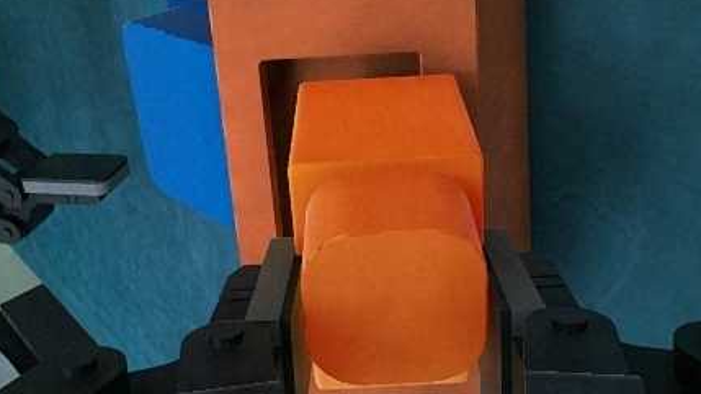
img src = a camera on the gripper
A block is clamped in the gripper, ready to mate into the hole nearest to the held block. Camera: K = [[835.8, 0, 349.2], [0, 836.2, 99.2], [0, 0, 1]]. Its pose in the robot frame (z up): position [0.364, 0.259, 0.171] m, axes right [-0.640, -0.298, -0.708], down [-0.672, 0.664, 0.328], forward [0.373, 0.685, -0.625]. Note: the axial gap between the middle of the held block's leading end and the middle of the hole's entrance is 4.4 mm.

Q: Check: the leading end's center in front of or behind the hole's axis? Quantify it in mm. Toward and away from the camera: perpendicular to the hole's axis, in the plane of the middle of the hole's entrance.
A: behind, 1.8 mm
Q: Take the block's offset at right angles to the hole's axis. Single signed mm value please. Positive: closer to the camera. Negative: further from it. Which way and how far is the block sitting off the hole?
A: -1.8
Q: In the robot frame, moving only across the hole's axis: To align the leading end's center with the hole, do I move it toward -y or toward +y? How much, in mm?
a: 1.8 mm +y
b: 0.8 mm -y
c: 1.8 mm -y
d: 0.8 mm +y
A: d
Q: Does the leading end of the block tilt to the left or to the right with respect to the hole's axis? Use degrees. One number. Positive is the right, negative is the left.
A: -1
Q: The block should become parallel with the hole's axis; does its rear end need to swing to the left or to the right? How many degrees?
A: left, 1°
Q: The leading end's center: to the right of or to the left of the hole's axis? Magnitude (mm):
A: right, 7.4 mm
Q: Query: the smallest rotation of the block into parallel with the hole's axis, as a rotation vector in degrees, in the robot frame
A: [1, 2, 2]
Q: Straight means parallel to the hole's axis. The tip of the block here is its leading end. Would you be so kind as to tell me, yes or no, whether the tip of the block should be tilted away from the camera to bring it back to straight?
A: Yes
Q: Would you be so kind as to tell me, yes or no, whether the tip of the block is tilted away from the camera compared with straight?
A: No
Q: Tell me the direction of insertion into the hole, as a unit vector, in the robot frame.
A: [0.57, 0.41, -0.71]
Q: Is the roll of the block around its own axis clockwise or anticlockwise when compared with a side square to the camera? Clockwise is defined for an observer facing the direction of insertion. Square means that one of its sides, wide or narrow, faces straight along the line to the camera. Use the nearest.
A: clockwise
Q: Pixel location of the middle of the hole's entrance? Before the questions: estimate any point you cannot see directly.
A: [349, 196]
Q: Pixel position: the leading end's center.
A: [382, 213]
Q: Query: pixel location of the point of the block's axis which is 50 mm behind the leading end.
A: [396, 365]
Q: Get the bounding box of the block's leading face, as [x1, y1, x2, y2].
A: [298, 73, 457, 335]
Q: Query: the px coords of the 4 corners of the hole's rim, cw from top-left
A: [257, 60], [421, 50], [431, 319], [285, 325]
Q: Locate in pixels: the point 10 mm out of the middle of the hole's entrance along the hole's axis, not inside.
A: [348, 218]
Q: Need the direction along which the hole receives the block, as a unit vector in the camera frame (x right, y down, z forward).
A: [0.02, -0.34, 0.94]
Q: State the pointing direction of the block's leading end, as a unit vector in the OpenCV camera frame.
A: [-0.01, -0.38, 0.93]
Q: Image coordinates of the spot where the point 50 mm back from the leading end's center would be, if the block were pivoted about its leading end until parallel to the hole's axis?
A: [388, 355]
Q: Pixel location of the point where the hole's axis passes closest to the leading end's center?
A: [349, 205]
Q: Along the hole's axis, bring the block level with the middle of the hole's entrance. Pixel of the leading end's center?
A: [382, 204]
